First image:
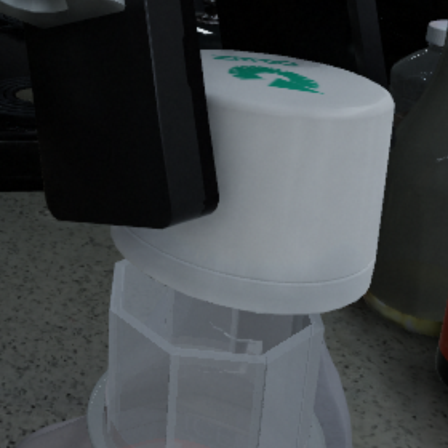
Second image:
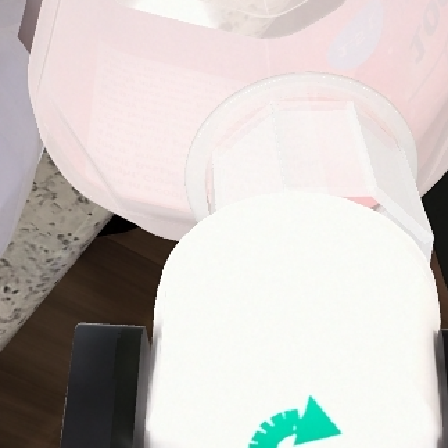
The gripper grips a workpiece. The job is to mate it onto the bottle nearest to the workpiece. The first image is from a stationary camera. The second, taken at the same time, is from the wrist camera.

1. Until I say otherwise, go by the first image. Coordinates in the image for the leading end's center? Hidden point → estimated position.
(234, 246)
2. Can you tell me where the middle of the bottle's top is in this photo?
(212, 293)
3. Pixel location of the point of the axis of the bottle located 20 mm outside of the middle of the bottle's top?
(222, 153)
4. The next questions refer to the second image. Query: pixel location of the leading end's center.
(296, 305)
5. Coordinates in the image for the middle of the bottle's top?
(324, 274)
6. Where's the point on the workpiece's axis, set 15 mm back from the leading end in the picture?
(296, 399)
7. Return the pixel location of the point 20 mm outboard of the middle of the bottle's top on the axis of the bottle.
(347, 393)
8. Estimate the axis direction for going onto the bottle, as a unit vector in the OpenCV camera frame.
[-0.08, -0.54, 0.84]
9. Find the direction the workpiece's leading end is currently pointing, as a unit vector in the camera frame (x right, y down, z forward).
[0.03, -0.54, 0.84]
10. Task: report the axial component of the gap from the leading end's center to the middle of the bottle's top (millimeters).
5.6 mm
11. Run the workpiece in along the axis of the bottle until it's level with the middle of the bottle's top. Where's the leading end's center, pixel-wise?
(292, 275)
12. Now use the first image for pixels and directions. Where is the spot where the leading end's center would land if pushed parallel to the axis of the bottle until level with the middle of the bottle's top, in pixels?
(231, 282)
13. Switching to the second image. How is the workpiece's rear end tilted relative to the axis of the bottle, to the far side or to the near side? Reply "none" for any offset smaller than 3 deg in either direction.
none
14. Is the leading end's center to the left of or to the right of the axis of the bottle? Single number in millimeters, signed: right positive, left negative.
-3.9
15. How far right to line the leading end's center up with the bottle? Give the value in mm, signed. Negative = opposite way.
+3.9
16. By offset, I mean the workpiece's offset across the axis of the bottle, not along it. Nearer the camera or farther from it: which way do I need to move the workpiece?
Farther from it.
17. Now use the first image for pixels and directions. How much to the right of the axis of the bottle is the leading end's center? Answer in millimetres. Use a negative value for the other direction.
+2.4
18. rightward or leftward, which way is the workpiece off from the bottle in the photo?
rightward
